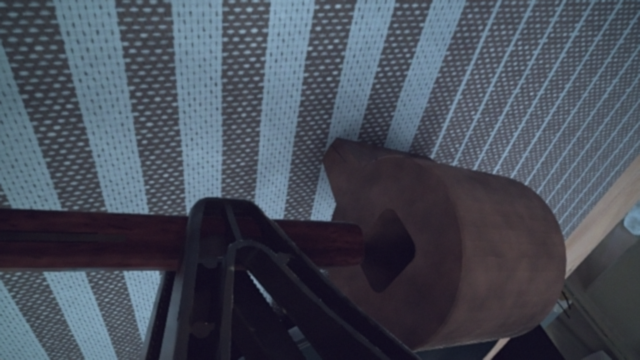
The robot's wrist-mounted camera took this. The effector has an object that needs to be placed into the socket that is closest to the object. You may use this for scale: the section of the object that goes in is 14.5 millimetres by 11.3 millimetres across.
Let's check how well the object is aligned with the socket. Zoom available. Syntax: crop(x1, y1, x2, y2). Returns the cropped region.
crop(260, 140, 450, 330)
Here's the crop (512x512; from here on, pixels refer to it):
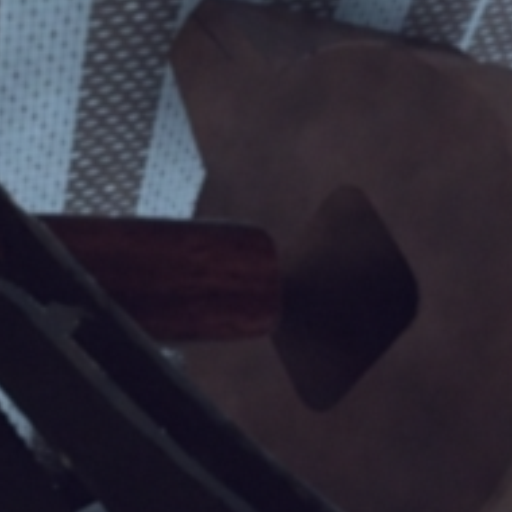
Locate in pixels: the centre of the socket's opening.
(332, 298)
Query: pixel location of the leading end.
(240, 286)
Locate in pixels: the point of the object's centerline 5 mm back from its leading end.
(199, 285)
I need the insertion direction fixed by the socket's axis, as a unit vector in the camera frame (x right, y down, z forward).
[0.81, 0.11, 0.57]
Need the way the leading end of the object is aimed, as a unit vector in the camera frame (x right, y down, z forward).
[0.81, 0.10, 0.58]
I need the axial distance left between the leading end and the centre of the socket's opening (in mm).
9.3
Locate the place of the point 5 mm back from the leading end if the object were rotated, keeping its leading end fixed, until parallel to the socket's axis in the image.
(199, 284)
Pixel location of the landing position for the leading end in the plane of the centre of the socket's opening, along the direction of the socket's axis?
(310, 289)
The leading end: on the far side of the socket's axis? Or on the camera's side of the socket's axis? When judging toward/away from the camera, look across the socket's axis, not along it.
Far side
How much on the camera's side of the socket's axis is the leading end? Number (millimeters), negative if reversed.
-3.2
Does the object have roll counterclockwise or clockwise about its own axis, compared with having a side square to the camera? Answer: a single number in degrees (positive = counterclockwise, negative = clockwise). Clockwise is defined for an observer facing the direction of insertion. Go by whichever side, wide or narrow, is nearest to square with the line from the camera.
7
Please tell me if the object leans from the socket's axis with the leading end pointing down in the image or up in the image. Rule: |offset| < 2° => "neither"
neither
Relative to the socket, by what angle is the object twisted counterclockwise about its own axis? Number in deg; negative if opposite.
-32
